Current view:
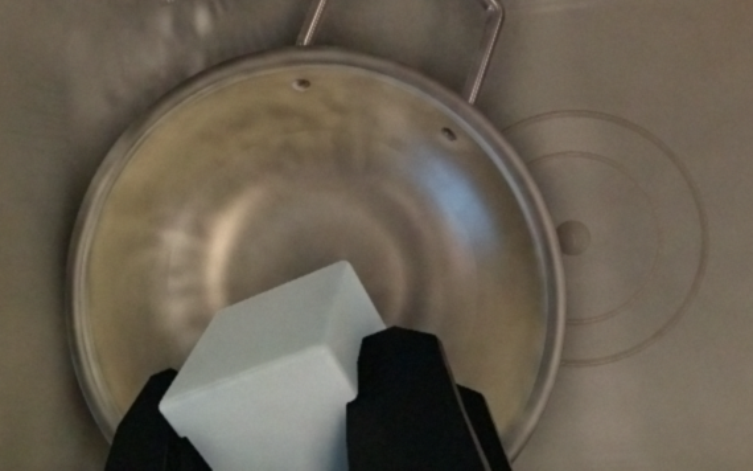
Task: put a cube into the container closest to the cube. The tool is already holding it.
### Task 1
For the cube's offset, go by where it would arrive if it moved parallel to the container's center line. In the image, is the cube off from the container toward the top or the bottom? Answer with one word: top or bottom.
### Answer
bottom

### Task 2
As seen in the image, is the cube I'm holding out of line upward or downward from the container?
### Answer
downward

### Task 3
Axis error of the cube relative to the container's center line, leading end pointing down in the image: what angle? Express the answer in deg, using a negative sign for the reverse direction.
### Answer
-23

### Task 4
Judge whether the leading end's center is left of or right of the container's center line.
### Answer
right

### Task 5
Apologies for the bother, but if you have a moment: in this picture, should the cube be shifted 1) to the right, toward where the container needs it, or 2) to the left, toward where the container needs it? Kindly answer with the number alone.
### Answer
2

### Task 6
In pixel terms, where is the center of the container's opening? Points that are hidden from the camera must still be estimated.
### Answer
[300, 299]

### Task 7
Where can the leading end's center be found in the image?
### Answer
[314, 340]

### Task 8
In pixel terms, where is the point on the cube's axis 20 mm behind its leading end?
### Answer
[289, 428]

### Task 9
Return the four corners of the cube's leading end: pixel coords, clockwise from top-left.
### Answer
[215, 310], [346, 253], [415, 370], [287, 416]

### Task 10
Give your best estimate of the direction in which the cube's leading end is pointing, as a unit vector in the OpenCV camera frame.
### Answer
[0.13, -0.38, 0.92]

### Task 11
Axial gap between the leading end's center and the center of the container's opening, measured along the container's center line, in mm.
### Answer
Hard to tell when looking along the axis: roughly 11 to 24 mm. A look from the side would help.

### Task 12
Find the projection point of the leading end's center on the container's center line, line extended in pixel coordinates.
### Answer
[281, 314]

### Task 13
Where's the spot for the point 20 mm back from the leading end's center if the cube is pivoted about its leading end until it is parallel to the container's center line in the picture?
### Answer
[291, 372]

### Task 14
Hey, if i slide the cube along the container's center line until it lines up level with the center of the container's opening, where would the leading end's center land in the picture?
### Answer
[328, 321]
